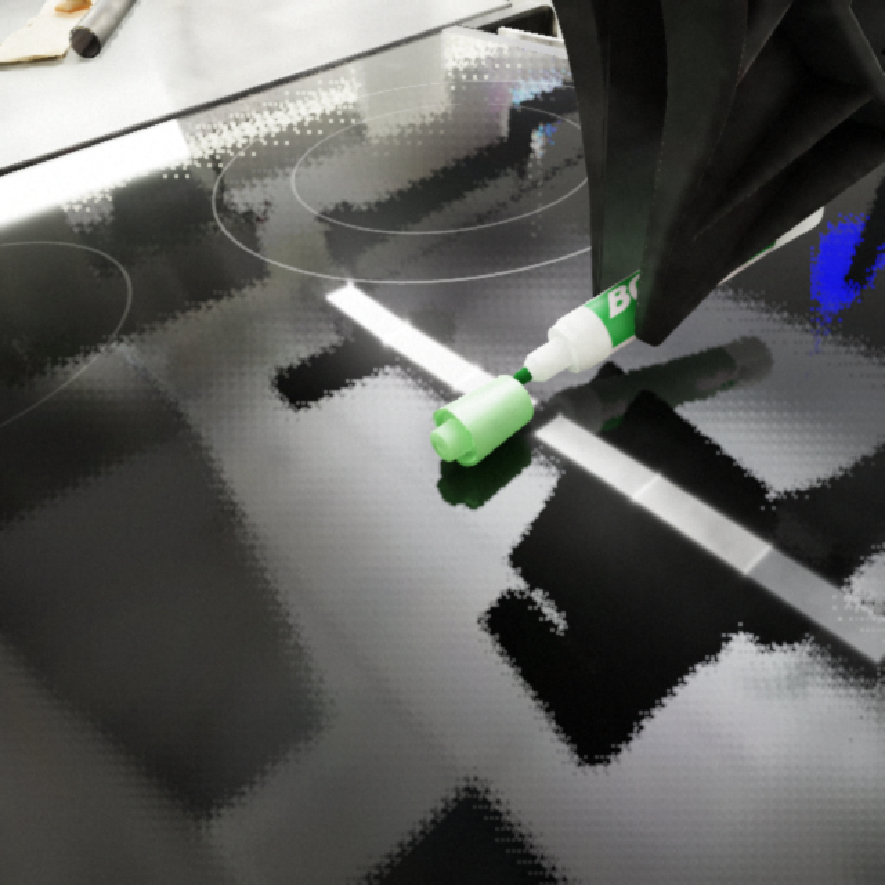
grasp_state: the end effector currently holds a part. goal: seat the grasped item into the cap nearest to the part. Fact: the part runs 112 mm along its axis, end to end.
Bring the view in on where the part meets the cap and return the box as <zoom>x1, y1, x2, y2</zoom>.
<zoom>420, 280, 590, 450</zoom>
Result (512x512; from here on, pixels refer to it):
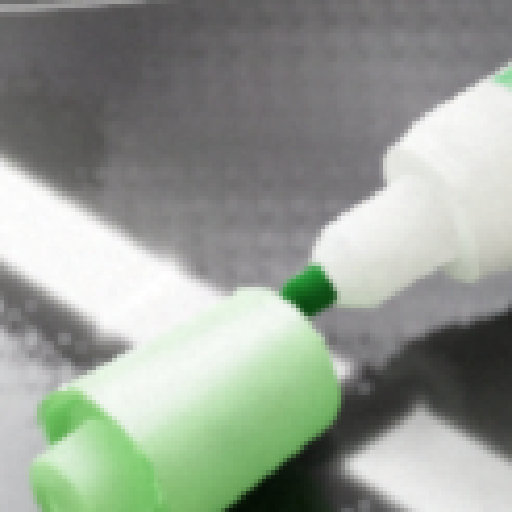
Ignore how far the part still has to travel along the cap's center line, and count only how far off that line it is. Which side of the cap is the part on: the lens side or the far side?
the far side
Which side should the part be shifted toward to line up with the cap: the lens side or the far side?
the lens side
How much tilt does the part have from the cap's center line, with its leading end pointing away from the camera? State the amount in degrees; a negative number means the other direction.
16
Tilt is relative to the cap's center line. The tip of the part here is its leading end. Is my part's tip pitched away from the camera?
Yes.
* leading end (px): [274, 314]
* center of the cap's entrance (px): [282, 359]
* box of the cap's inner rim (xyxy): [231, 293, 334, 423]
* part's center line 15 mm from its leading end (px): [398, 236]
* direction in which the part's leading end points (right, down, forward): [-0.83, 0.53, -0.15]
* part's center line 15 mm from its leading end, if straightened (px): [381, 245]
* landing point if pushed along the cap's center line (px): [245, 333]
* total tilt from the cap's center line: 16 degrees
